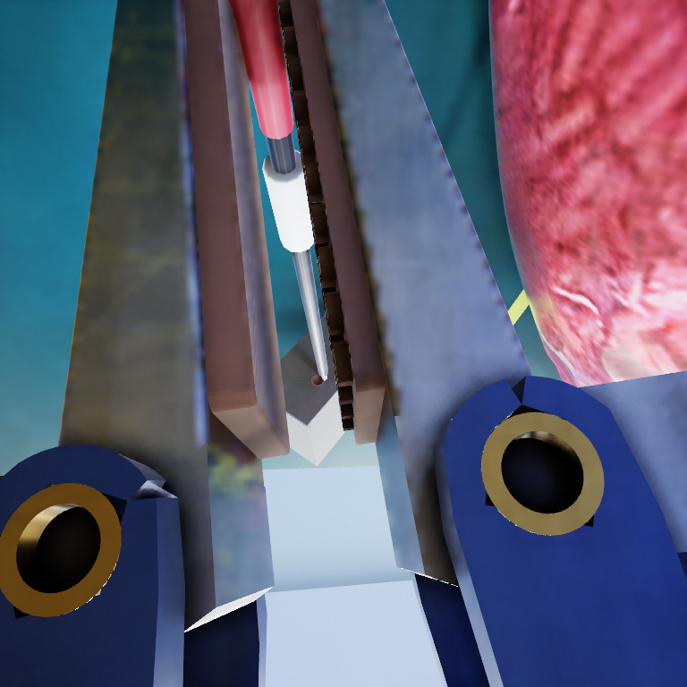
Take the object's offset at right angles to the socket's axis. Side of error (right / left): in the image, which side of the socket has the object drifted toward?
Right

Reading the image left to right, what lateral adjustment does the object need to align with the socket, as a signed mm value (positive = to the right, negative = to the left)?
-3 mm

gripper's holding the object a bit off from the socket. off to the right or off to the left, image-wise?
to the right

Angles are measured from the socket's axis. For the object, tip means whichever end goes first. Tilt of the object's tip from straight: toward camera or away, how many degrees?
Away, 19.6°

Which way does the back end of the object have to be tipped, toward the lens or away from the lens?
Away from the lens
